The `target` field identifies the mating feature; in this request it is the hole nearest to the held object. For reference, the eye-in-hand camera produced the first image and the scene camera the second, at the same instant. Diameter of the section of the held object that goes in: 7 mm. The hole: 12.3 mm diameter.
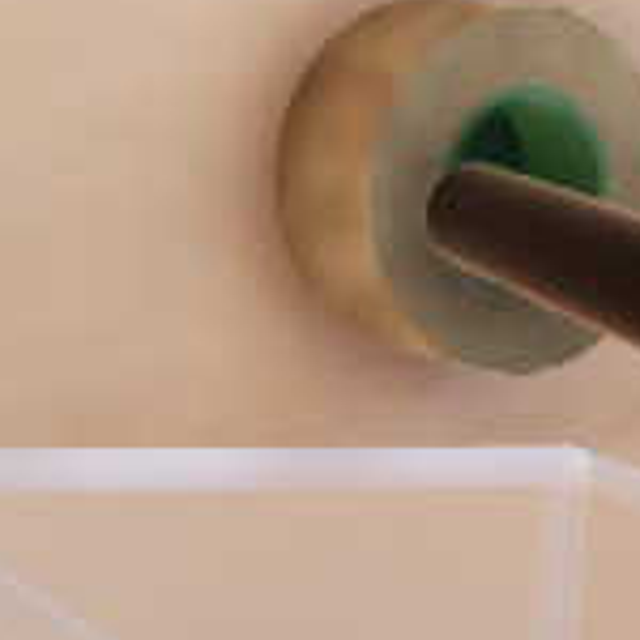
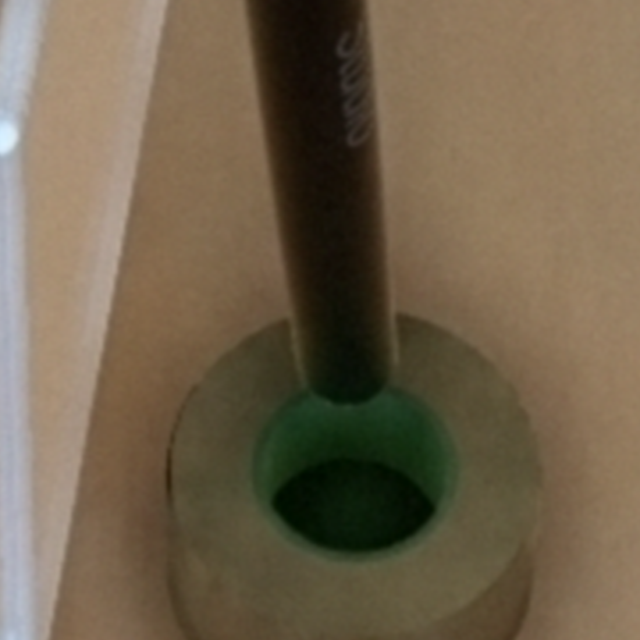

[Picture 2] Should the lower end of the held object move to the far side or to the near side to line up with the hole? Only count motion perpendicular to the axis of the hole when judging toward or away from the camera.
near side
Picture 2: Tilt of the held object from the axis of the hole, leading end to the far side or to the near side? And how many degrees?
1° to the near side
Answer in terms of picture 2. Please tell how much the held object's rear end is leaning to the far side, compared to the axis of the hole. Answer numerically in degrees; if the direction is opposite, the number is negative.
1
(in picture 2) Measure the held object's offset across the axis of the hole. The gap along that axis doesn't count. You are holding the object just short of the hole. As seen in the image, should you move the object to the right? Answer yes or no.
Yes
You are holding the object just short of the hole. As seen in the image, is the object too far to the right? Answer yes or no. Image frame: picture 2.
No
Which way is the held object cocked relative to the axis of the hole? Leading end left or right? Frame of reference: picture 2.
right
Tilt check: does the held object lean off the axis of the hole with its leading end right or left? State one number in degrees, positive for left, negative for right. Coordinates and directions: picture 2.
-5
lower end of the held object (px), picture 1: [457, 207]
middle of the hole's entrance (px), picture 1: [525, 187]
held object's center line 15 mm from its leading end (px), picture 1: [569, 253]
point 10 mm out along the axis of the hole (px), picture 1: [601, 203]
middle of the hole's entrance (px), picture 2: [354, 470]
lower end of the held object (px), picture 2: [348, 373]
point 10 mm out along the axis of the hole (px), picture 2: [358, 401]
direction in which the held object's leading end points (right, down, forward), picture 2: [0.07, 0.49, 0.87]
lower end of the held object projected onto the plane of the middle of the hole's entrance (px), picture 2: [348, 384]
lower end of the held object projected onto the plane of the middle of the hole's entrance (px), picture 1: [445, 205]
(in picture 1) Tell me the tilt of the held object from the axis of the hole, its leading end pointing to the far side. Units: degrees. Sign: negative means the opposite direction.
0
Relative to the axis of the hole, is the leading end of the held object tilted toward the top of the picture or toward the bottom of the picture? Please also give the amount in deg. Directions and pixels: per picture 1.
5° up
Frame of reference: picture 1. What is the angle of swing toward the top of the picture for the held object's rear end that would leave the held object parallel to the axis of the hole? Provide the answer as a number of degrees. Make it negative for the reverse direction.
5
